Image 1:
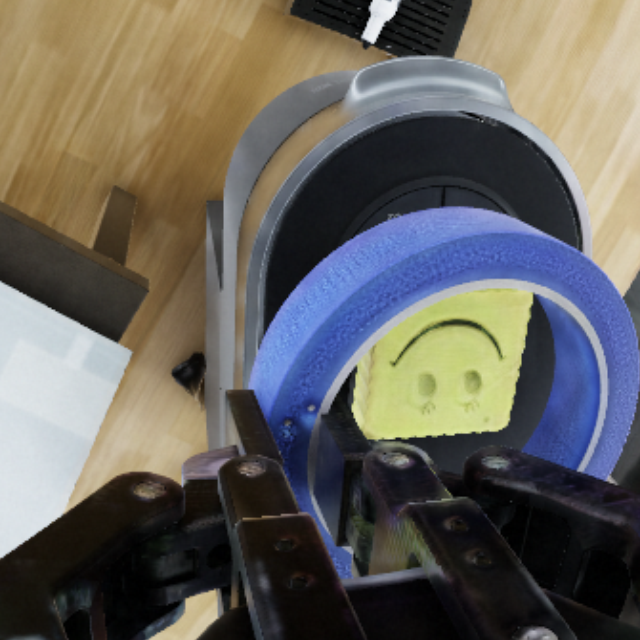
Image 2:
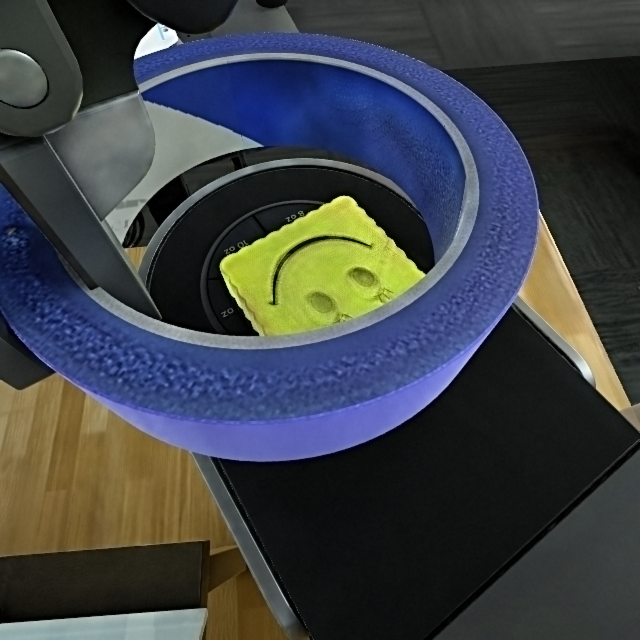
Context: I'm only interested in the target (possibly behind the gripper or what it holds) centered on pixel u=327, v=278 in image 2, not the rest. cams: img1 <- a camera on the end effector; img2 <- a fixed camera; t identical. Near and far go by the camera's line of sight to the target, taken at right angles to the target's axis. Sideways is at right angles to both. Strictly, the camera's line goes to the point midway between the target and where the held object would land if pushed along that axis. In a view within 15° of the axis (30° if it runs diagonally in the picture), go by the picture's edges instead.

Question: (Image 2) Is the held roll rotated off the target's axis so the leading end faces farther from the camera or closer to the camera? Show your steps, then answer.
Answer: If it were straight, the held roll would be seen about 38° from end-on
It's seen about 41° from end-on
Its tail end leans 41 - 38 = 3° farther from the camera, so its leading end points closer to the camera
Answer: Closer

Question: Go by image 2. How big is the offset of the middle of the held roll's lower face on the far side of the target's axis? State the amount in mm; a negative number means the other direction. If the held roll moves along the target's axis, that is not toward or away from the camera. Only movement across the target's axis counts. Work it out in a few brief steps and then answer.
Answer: Image 2: leading end at (277, 245), target at (327, 278)
Image 1: leading end at (433, 396), target at (448, 367)
Let g be the gap along the axis, d the offset away from image 2's camera, and s the offset to the right in image 2
s ≈ -12.9 mm
In image 2 it looks 7.9 mm out along the axis: 0.54 g + 0.84 d + 0.08 s = 7.9
In image 1 it looks 3.8 mm out along the axis: 0.57 g - 0.29 d + 0.77 s = 3.8
Solving: g = 22.2 mm, d = -3.7 mm
Answer: -3.7

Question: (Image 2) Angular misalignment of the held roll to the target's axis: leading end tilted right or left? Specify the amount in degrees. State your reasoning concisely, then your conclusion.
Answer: Leading end at (277, 245)
20 mm back along its center line: (269, 179)
If it were straight, that would be at (267, 184)
The difference has a component of 2.0 px right
At about 4.93 px/mm, that's 2.0 / 4.93 = 0.4 mm
Its tail end leans asin(0.4 / 20) = 1° that way, so its leading end points left
Answer: Left, 1°

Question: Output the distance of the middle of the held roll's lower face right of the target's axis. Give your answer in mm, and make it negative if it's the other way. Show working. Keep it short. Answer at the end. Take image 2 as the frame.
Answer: Leading end at (277, 245), target at (327, 278)
Gap along the axis ≈ 22.1 mm
Pushed straight on, it lands at (285, 291)
Its miss has a component of 43.0 px left
Scale that way ≈ 3.34 px/mm
Offset = 43.0 / 3.34 = 12.9 mm
Answer: -12.9
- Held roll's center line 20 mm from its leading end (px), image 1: (462, 432)
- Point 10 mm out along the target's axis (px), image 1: (460, 383)
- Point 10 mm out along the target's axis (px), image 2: (328, 258)
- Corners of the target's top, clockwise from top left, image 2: (213, 261), (347, 190), (448, 295), (302, 392)
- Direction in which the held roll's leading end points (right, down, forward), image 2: [-0.01, 0.51, 0.86]
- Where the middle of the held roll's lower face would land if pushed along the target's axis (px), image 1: (410, 359)
